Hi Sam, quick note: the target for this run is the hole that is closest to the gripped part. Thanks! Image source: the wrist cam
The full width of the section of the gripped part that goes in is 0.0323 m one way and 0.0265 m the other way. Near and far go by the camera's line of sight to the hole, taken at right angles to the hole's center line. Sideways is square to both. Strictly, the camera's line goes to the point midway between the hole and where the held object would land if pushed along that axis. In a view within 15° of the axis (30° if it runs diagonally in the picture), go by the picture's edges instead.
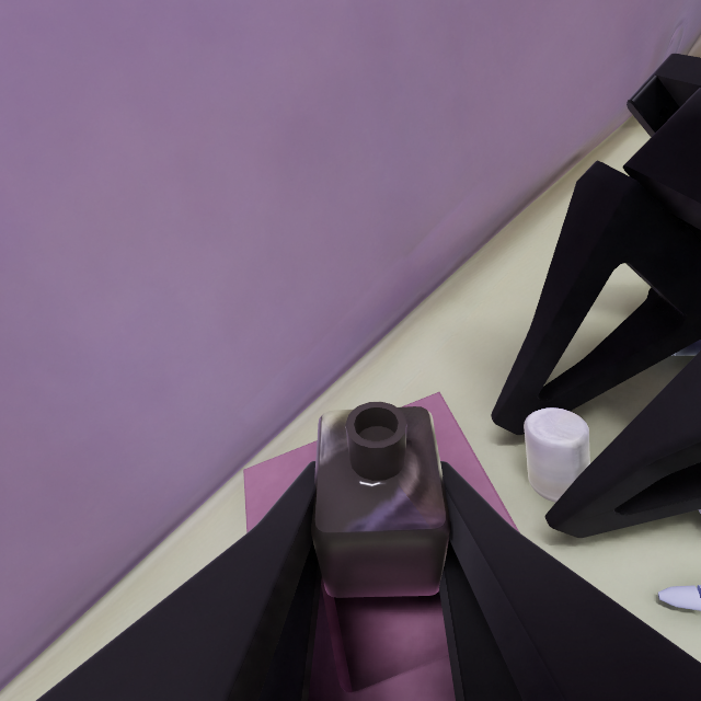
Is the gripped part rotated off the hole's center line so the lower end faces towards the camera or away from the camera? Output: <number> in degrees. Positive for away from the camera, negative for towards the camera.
+7
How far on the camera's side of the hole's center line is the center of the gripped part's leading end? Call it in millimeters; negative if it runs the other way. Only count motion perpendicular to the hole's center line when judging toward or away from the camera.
-9.4
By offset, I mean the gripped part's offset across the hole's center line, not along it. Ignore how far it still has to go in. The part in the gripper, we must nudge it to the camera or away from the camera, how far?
To the camera, 9.4 mm.
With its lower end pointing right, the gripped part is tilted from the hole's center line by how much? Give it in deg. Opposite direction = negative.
-14
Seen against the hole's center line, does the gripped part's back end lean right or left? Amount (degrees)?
Right, 14°
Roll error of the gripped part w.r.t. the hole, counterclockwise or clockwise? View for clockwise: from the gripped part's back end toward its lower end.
Clockwise
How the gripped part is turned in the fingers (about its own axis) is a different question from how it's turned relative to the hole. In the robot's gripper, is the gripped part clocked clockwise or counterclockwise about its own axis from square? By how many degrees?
Counterclockwise, 1°
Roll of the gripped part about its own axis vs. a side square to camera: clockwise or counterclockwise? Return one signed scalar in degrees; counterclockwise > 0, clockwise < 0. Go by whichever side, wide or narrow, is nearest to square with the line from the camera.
+4
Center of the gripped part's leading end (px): x=379, y=532
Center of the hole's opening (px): x=385, y=585
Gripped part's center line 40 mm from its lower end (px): x=381, y=428
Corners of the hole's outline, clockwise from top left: x=313, y=539, x=419, y=498, x=478, y=643, x=341, y=697
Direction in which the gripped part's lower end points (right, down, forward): [0.03, 0.76, 0.65]
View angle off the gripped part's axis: 28°
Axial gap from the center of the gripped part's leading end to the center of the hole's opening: 4.9 mm
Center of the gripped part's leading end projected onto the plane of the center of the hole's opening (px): x=384, y=541
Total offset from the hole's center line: 10.8 mm
